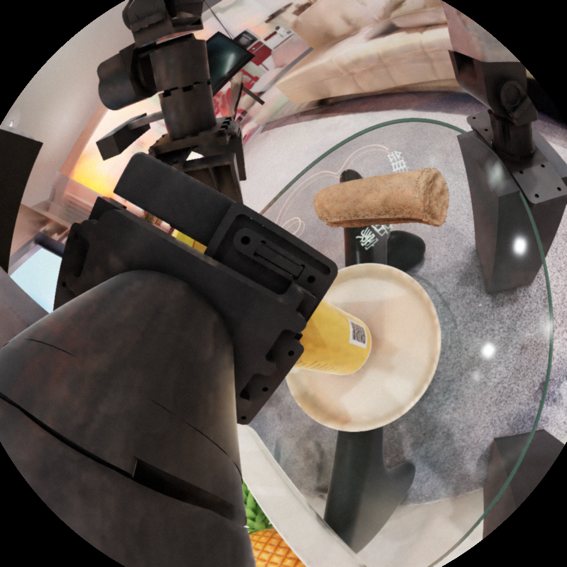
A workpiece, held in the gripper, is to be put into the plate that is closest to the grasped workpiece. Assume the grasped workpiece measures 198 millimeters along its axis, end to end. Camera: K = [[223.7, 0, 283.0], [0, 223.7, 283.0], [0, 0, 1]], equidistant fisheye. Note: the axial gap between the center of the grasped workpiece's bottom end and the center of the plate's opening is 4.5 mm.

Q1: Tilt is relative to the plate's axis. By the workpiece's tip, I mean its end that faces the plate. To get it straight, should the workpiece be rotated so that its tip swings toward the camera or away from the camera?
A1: Away from the camera
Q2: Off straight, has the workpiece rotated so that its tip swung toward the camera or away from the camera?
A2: Toward the camera
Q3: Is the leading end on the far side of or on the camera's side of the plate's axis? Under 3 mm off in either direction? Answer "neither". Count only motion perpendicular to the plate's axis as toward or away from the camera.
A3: neither
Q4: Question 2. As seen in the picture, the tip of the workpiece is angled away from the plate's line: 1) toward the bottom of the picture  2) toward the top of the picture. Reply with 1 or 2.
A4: 1
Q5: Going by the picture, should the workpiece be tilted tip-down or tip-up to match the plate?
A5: tip-up
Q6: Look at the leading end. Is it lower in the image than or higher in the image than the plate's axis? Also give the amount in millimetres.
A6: Lower, 3 mm
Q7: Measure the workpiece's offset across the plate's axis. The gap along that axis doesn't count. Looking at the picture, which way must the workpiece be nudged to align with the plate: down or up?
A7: Up
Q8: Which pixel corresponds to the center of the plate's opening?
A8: (348, 344)
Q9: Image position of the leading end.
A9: (345, 345)
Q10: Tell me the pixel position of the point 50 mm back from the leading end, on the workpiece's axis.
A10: (316, 336)
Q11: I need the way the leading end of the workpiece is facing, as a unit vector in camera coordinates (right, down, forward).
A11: [0.74, 0.38, 0.55]
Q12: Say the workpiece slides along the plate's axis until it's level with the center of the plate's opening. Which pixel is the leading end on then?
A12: (347, 346)
